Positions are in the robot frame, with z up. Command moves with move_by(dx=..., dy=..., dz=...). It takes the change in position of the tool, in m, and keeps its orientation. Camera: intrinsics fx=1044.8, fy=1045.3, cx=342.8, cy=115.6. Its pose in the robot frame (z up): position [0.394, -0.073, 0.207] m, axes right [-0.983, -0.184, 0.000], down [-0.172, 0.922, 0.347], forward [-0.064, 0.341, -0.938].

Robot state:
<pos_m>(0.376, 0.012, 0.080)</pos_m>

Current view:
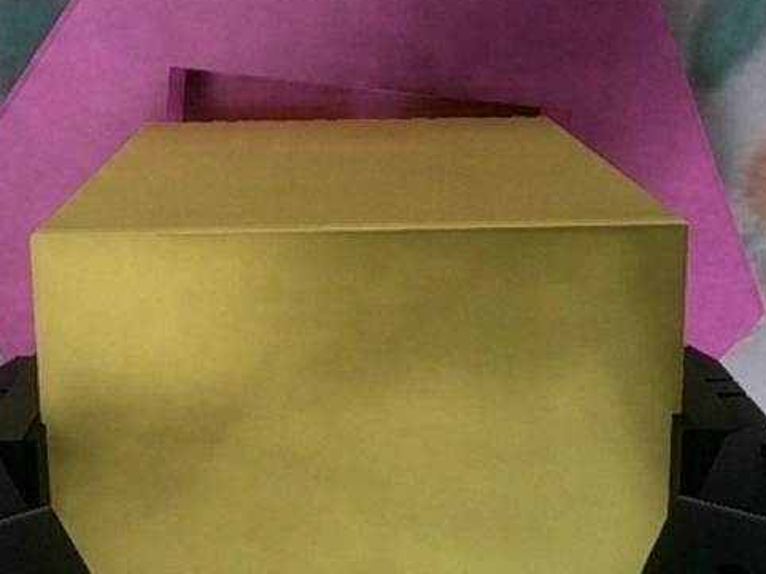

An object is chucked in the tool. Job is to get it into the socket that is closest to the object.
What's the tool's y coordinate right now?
0.012 m
